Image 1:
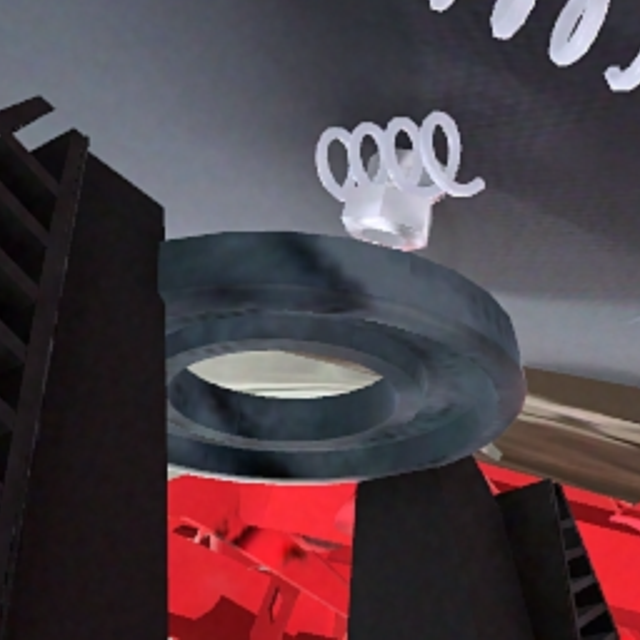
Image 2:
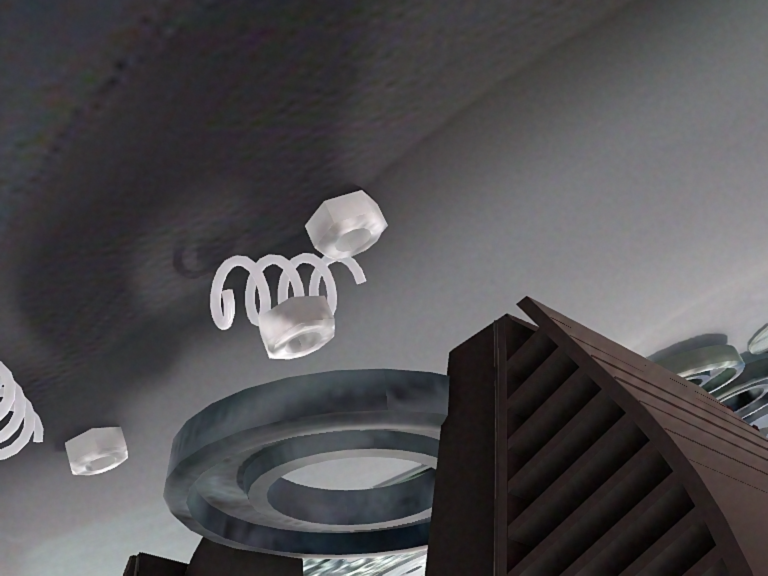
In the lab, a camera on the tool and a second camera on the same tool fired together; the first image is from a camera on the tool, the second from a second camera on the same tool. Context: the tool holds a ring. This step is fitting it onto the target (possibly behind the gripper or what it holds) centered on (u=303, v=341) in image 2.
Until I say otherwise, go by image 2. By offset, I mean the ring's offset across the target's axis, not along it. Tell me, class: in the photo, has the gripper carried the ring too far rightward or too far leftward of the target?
It has carried it too far rightward.
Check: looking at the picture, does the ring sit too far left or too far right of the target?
Too far right
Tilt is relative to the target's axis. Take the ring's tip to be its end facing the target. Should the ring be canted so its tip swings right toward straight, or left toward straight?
Left
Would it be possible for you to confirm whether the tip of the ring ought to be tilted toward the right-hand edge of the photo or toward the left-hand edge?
It ought to be tilted toward the left-hand edge.
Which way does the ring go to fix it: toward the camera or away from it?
Toward the camera, 7.2 mm.
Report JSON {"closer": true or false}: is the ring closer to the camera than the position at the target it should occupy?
{"closer": false}
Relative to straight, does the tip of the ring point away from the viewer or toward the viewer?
away
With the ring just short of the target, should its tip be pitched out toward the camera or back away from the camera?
Out toward the camera
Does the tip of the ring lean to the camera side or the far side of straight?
It leans to the far side, by 8.2°.
